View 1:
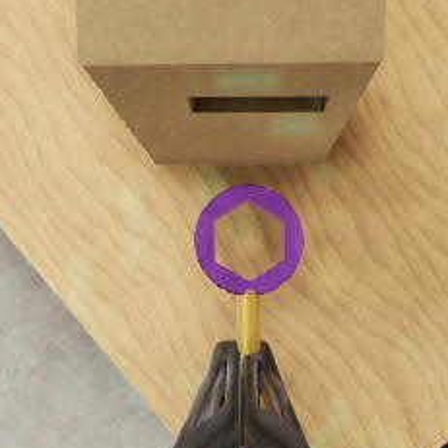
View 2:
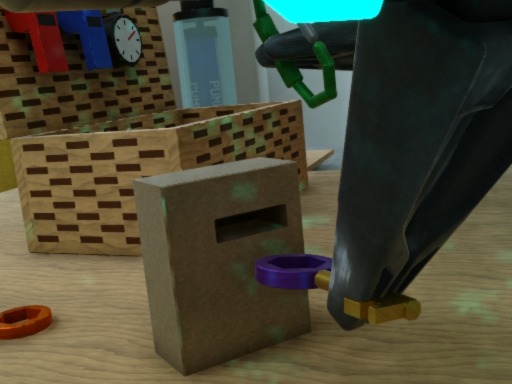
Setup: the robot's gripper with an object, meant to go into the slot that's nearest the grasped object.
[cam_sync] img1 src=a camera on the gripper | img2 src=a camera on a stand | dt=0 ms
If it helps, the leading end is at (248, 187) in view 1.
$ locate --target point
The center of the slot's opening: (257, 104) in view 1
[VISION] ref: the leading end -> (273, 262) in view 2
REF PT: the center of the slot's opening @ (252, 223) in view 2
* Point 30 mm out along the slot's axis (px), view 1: (256, 272)
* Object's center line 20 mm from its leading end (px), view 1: (248, 286)
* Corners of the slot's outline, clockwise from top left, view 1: (186, 97), (329, 95), (323, 111), (191, 112)
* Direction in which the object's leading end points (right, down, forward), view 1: [0.00, -1.00, -0.06]
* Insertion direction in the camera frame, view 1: [0.01, -1.00, -0.07]
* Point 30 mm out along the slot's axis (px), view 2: (312, 240)
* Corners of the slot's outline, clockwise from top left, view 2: (214, 219), (285, 203), (287, 226), (216, 243)
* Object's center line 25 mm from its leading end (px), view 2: (329, 281)
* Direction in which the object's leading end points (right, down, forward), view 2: [-0.53, -0.09, 0.85]
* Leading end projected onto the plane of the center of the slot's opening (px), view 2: (250, 254)
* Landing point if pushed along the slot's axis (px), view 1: (248, 123)

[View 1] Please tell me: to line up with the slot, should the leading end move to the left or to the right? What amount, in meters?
0.0016 m right

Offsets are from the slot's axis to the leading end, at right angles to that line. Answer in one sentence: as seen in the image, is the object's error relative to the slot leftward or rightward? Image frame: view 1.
Its error is leftward.

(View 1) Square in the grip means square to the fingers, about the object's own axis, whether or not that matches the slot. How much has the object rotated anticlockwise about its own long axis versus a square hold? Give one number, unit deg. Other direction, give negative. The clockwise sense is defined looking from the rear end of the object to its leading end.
-7

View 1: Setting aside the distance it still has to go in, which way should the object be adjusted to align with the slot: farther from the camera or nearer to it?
Nearer

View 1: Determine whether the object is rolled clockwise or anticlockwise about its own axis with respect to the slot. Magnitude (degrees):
7 deg clockwise

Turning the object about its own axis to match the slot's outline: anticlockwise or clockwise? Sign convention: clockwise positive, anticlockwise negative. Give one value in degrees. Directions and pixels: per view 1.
-7
